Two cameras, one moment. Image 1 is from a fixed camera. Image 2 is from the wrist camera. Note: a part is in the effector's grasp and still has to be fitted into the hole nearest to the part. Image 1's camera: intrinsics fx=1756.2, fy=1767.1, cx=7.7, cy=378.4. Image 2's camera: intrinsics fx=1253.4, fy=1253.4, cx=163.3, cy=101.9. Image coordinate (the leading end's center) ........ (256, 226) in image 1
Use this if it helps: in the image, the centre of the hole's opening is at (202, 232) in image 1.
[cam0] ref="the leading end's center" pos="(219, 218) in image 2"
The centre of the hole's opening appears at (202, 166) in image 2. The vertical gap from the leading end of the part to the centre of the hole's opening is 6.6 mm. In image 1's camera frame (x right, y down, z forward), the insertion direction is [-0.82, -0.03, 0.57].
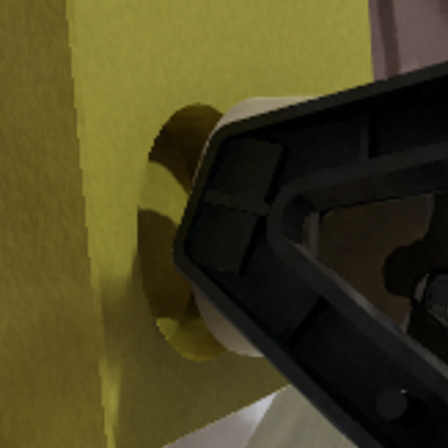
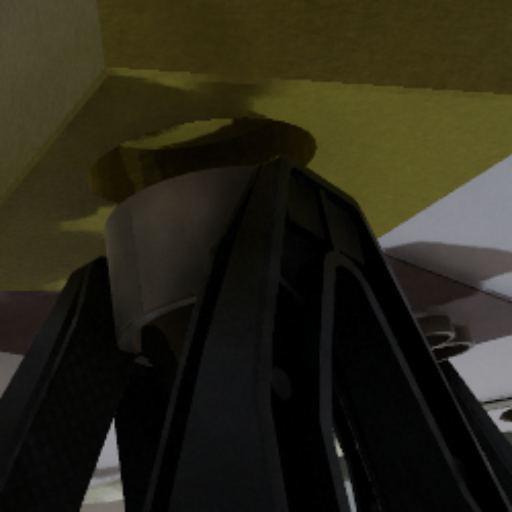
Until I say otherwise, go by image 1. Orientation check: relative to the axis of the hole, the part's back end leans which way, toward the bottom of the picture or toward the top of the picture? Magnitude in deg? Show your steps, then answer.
Leading end at (256, 226)
10 mm back along its center line: (346, 230)
If it were straight, that would be at (349, 224)
The difference has a component of 6.4 px toward the bottom of the picture
At about 10.44 px/mm, that's 6.4 / 10.44 = 0.6 mm
Its back end leans asin(0.6 / 10) = 3° that way, so its leading end points toward the top of the picture
So: 3 degrees down
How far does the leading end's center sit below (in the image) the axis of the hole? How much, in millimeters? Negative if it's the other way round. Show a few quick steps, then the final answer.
Leading end at (256, 226), hole at (202, 232)
Gap along the axis ≈ 6.6 mm
Pushed straight in, it lands at (198, 228)
Its miss has a component of 4.6 px toward the top of the picture
Scale that way ≈ 9.85 px/mm
Offset = 4.6 / 9.85 = 0.5 mm
So: -0.5
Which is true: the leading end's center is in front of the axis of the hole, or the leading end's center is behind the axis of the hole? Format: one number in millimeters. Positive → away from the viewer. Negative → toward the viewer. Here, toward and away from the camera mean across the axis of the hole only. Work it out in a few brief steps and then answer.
Image 1: leading end at (256, 226), hole at (202, 232)
Image 2: leading end at (219, 218), hole at (202, 166)
Let g be the gap along the axis, d the offset away from image 1's camera, and s the offset downward in image 1
s ≈ -0.5 mm
In image 1 it looks 5.3 mm out along the axis: 0.88 g + 0.48 d = 5.3
In image 2 it looks 0.9 mm across the axis (right is positive): -0.59 d - 0.8 s = 0.9
Solving: g = 6.5 mm, d = -0.8 mm
So: -0.8
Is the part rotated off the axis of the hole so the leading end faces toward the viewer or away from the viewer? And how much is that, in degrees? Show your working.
Leading end at (256, 226)
10 mm back along its center line: (346, 230)
If it were straight, that would be at (349, 224)
The difference has a component of 3.0 px toward the viewer
At about 4.3 px/mm, that's 3.0 / 4.3 = 0.7 mm
Its back end leans asin(0.7 / 10) = 4° that way, so its leading end points away from the viewer
So: 4 degrees away
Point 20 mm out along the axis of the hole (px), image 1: (386, 228)
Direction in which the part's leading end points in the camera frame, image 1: [-0.78, -0.09, 0.62]
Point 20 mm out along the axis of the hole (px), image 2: (231, 339)
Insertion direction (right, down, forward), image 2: [-0.14, -0.90, 0.41]
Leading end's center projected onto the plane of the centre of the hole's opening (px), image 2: (209, 163)
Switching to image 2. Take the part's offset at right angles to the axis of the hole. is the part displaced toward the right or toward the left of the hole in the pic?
toward the right
